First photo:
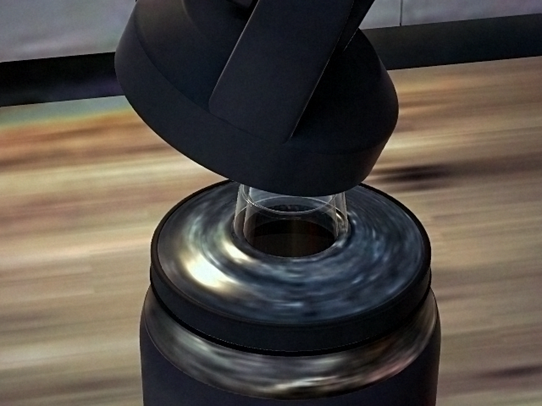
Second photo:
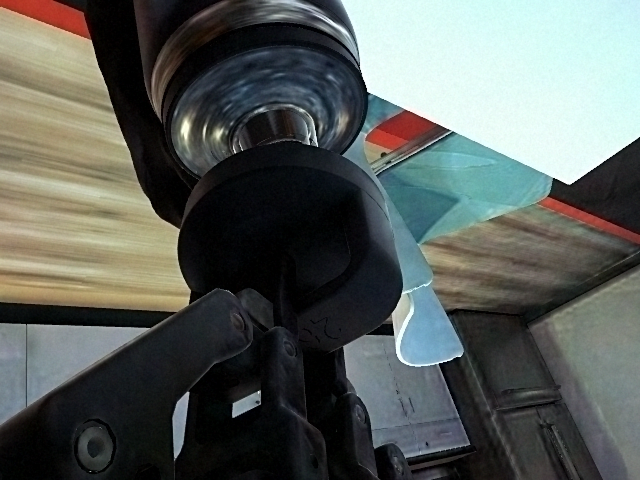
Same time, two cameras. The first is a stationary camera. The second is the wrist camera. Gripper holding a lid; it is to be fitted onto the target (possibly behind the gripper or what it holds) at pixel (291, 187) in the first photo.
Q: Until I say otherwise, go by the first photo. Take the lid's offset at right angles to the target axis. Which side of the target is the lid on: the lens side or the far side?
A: the far side
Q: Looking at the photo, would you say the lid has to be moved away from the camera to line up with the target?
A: No
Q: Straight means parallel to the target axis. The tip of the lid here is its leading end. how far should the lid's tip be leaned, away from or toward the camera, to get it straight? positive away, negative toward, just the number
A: -5°
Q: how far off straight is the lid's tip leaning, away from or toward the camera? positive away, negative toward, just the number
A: +5°
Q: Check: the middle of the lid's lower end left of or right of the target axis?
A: left
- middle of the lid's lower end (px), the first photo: [248, 102]
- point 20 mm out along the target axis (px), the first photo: [292, 121]
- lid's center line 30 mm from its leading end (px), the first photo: [292, 11]
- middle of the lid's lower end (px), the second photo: [287, 233]
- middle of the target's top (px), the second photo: [281, 163]
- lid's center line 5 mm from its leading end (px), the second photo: [287, 242]
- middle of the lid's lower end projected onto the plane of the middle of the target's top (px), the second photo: [276, 195]
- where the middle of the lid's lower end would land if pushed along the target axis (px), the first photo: [248, 160]
